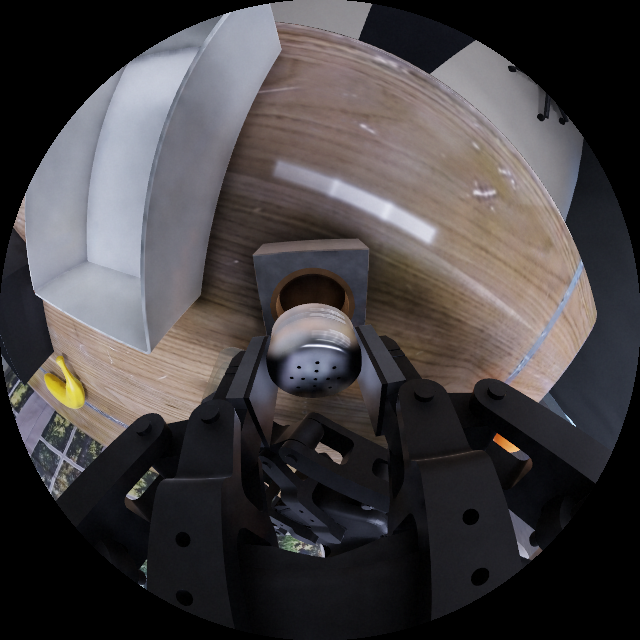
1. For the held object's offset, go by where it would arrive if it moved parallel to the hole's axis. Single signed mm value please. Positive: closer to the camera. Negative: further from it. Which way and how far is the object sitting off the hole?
-1.7

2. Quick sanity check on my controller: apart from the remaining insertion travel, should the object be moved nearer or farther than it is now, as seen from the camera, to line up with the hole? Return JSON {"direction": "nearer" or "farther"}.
{"direction": "nearer"}

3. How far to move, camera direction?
1.7 mm toward the camera.

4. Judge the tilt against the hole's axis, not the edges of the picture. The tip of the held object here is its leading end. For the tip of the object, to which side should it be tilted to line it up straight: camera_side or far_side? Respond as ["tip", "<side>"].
["tip", "far_side"]

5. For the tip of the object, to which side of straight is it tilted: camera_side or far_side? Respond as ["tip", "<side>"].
["tip", "camera_side"]
